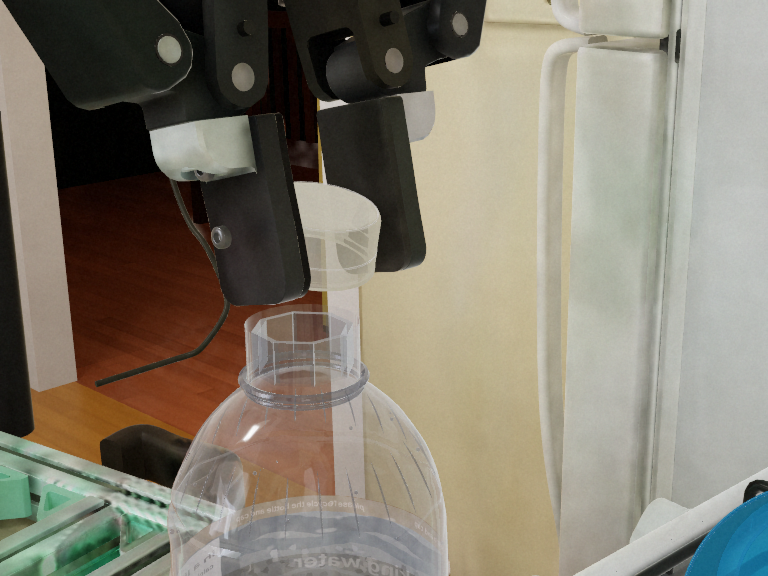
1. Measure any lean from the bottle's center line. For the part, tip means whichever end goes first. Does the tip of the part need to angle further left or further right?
Further right
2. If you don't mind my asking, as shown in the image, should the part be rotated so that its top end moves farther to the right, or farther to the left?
Its top end should move 9° farther to the left.
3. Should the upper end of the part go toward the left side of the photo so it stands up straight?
Yes
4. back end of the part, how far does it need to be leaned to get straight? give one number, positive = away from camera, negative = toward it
+10°
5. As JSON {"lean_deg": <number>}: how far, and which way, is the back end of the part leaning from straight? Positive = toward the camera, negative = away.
{"lean_deg": 10}
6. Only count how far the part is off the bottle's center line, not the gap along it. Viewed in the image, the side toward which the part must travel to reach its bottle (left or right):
Left
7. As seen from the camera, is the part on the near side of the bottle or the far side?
far
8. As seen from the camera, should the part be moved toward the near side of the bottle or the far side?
near
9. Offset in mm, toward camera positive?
-5.0 mm
